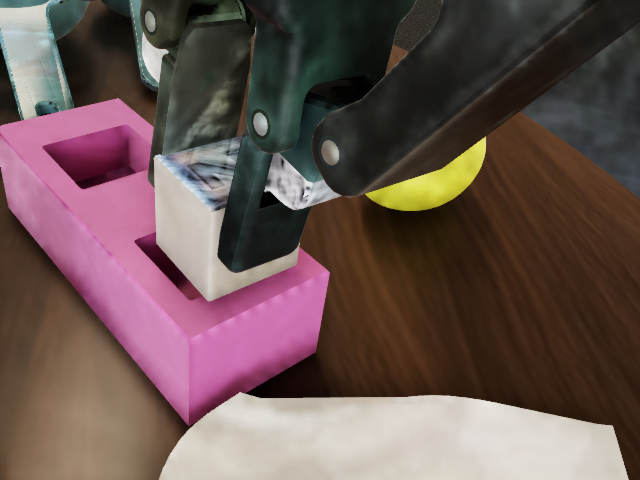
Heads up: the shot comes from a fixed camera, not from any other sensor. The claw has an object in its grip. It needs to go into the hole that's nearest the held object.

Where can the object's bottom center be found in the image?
[226, 255]
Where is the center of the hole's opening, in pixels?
[208, 249]
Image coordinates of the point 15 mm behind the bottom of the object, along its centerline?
[229, 210]
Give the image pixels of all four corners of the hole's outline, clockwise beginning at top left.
[131, 240], [223, 206], [284, 258], [190, 301]
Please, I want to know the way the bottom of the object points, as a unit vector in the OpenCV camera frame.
[-0.14, 0.78, 0.61]
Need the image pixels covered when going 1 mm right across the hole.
3.7
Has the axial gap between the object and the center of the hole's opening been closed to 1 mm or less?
Yes
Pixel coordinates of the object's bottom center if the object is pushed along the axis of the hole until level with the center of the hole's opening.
[226, 257]
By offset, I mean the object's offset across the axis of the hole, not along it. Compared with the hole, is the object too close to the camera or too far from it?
Too close
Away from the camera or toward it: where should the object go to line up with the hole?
Away from it
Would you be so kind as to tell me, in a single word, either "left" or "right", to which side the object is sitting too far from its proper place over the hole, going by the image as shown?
right
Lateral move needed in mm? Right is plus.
-4.9 mm
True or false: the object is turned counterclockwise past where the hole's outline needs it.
False
